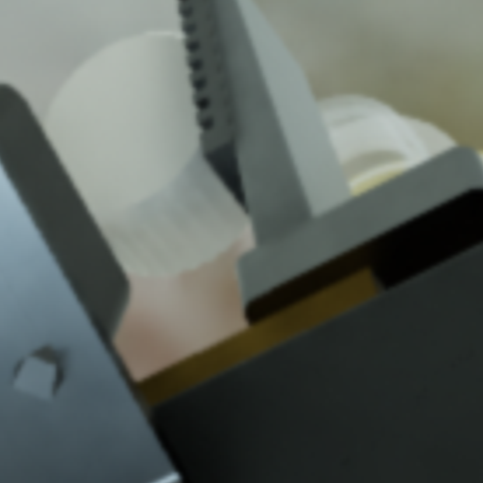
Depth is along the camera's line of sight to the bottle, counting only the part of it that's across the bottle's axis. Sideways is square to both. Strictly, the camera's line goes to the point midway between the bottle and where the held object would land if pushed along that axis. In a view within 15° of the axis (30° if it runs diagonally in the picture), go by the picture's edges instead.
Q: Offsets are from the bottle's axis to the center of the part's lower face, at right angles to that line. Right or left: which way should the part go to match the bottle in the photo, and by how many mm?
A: Right, 17.1 mm

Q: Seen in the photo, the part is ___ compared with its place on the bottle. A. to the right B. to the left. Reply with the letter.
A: B

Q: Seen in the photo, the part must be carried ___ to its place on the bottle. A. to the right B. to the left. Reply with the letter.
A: A
